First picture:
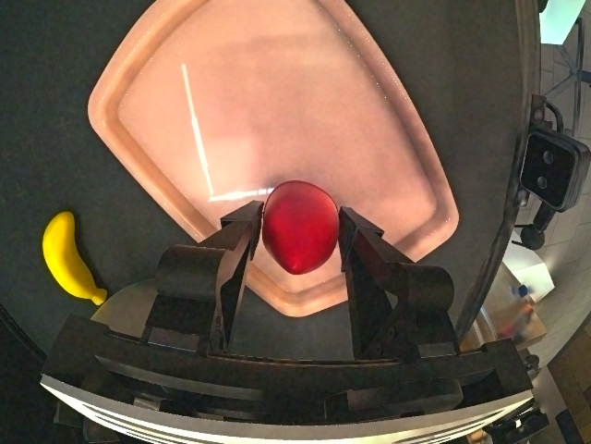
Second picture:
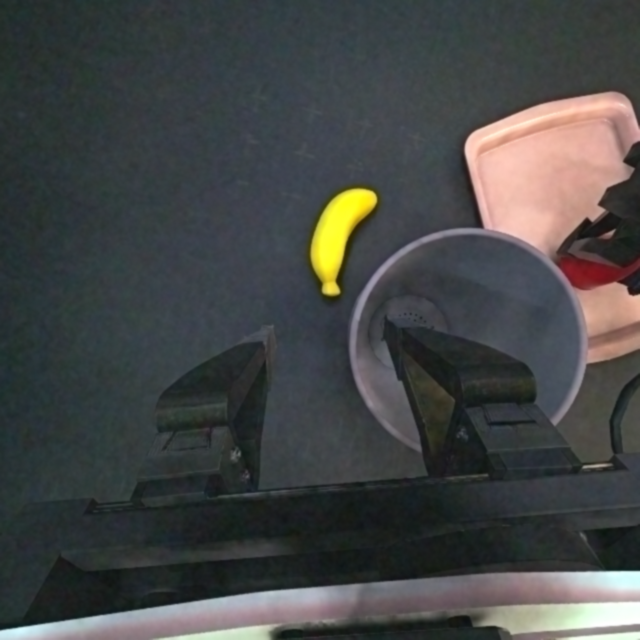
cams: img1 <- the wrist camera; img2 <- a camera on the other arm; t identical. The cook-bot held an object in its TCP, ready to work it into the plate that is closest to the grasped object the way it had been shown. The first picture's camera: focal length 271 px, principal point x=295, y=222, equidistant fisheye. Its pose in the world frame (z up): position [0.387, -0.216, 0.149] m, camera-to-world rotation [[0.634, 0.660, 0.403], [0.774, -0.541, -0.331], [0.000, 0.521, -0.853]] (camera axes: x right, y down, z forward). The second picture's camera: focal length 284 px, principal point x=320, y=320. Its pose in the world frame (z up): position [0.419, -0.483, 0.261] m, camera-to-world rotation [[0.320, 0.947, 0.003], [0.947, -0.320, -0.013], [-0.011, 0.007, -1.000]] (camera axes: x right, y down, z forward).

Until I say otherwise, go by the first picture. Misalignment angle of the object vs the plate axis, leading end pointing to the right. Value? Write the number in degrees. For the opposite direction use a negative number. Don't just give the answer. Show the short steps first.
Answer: Leading end at x=299, y=216
50 mm back along its center line: x=301, y=268
If it were straight, that would be at x=300, y=279
The difference has a component of 0.9 px to the right
At about 2.52 px/mm, that's 0.9 / 2.52 = 0.4 mm
Its back end leans asin(0.4 / 50) = 0° that way
So: 0
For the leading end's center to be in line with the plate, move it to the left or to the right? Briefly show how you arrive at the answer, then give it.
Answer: Leading end at x=299, y=216, plate at x=284, y=160
Gap along the axis ≈ 6.2 mm
Pushed straight in, it lands at x=299, y=211
Its miss has a component of 16.3 px to the right
Scale that way ≈ 1.83 px/mm
Offset = 16.3 / 1.83 = 8.9 mm
So: left
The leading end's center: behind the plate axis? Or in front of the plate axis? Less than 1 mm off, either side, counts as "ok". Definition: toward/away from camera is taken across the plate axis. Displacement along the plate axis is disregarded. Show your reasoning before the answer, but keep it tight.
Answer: The first picture: leading end at x=299, y=216, plate at x=284, y=160
The second picture: leading end at x=581, y=265, plate at x=579, y=230
Let g be the gap along the axis, d the offset away from the first picture's camera, and s the offset to the right in the first picture
s ≈ 8.9 mm
In the first picture it looks 29.6 mm out along the axis: 0.32 g + 0.94 d - 0.09 s = 29.6
In the second picture it looks -5.4 mm out along the axis: 0.69 g - 0.48 d + 0.55 s = -5.4
Solving: g = 6.1 mm, d = 30.3 mm
So: behind
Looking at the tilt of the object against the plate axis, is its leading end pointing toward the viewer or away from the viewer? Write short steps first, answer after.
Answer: If it were straight, the object would be seen about 30° from end-on
It's seen about 24° from end-on
Its back end leans 30 - 24 = 6° toward the viewer, so its leading end points away from the viewer
So: away
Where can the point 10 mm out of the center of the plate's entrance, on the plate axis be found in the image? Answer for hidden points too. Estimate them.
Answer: x=283, y=167
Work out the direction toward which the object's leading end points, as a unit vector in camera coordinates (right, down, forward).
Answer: [-0.01, -0.42, 0.91]
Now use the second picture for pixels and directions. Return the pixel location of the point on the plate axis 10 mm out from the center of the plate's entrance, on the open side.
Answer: x=590, y=226
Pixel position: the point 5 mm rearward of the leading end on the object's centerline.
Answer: x=587, y=263
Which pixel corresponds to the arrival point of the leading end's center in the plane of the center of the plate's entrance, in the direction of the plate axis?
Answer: x=575, y=266
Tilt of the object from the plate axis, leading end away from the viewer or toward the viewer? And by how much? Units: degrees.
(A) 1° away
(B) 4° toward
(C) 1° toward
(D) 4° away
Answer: B
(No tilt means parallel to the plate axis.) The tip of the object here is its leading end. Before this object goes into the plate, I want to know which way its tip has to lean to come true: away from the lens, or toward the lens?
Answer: Away from the lens
